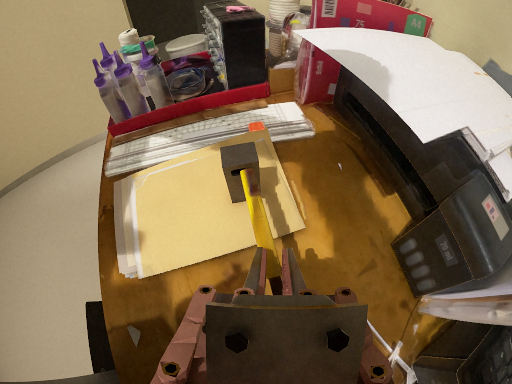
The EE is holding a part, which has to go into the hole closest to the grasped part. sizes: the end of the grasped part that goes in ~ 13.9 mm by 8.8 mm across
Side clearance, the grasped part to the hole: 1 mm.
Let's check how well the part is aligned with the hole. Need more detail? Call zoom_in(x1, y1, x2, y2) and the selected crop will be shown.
zoom_in(180, 120, 280, 220)
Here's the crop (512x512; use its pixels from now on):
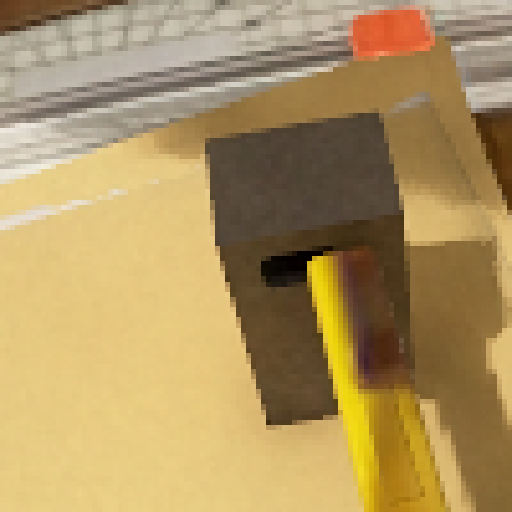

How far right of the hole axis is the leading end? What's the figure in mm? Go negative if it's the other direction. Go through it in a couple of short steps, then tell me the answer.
Leading end at (340, 260), hole at (300, 267)
Gap along the axis ≈ 1.2 mm
Pushed straight in, it lands at (339, 255)
Its miss has a component of 41.2 px right
Scale that way ≈ 5.01 px/mm
Offset = 41.2 / 5.01 = 8.2 mm
Answer: 8.2

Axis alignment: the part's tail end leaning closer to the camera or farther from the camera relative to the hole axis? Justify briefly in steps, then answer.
If it were straight, the part would be seen about 53° from end-on
It's seen about 47° from end-on
Its tail end leans 53 - 47 = 6° closer to the camera, so its leading end points farther from the camera
Answer: closer

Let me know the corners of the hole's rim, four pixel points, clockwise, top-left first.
(257, 258), (336, 244), (341, 276), (265, 289)

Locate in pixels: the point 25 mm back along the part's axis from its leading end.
(365, 355)

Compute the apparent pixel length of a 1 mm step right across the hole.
5.0

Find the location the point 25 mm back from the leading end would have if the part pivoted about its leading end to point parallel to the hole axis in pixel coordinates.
(361, 365)
